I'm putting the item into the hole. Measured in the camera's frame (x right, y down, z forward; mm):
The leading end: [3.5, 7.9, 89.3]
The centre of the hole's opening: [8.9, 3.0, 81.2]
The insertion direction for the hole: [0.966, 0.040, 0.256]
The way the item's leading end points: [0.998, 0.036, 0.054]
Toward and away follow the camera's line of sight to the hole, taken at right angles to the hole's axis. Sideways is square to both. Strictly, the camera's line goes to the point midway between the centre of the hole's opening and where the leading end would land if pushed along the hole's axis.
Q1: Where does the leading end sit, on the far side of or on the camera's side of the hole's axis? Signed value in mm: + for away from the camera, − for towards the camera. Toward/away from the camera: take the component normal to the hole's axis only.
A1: 9.5
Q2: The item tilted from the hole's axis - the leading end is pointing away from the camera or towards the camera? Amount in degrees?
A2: towards, 12°
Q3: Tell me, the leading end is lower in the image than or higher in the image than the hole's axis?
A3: lower
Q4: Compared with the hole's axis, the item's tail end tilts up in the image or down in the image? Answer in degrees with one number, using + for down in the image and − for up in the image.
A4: 0
